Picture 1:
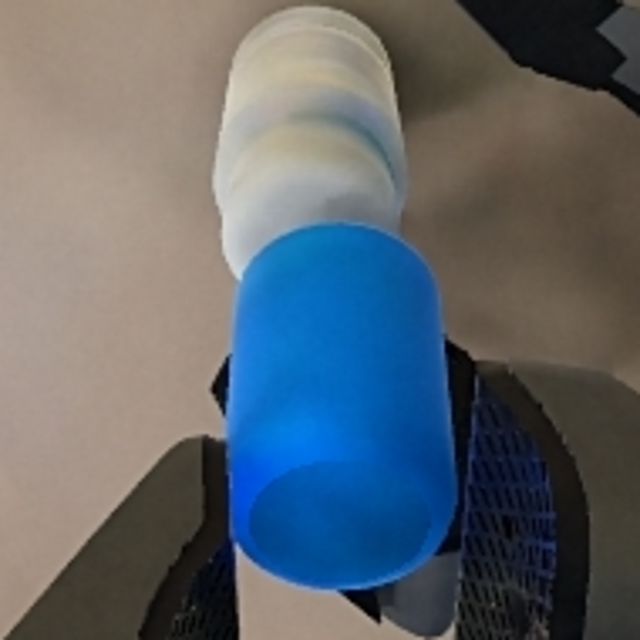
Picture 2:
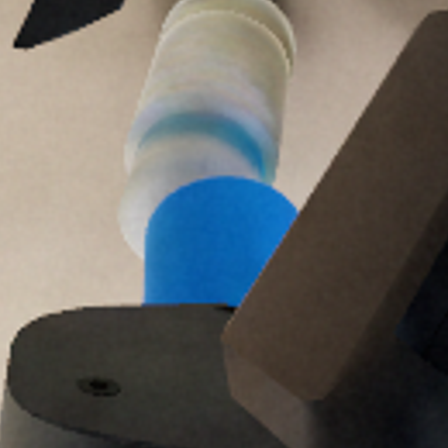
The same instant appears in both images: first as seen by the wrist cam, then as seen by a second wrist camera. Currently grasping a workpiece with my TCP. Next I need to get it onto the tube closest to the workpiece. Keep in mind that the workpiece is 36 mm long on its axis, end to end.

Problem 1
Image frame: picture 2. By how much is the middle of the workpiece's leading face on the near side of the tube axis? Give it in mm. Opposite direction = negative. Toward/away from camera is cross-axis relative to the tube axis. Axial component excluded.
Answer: 3

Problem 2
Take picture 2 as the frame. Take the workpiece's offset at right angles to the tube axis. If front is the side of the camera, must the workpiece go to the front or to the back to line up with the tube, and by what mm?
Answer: To the back, 3 mm.

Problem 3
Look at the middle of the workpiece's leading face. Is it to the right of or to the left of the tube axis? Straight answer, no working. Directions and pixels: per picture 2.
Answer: Right

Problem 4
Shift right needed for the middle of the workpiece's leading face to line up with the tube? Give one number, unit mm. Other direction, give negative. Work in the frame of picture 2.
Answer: -6

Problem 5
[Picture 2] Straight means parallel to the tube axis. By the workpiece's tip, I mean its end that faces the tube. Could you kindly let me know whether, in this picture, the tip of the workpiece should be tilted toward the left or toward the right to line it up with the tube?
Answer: The tip should be tilted toward the right.

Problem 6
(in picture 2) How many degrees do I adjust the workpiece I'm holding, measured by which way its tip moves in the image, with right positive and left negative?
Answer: 8°
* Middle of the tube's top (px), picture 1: (311, 239)
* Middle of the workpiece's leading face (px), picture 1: (337, 305)
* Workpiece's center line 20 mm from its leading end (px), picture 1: (338, 417)
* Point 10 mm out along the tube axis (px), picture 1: (311, 277)
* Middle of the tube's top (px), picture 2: (185, 225)
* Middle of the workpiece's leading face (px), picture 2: (225, 239)
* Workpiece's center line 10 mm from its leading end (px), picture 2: (226, 283)
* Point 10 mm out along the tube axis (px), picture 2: (175, 265)
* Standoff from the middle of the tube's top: 5 mm
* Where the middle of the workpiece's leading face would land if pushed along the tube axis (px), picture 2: (228, 219)
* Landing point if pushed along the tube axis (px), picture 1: (336, 286)

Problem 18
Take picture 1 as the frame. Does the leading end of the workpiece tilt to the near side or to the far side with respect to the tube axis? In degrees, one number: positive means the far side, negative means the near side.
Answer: -8

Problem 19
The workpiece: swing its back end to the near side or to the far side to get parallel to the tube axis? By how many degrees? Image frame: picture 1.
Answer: 8° to the near side
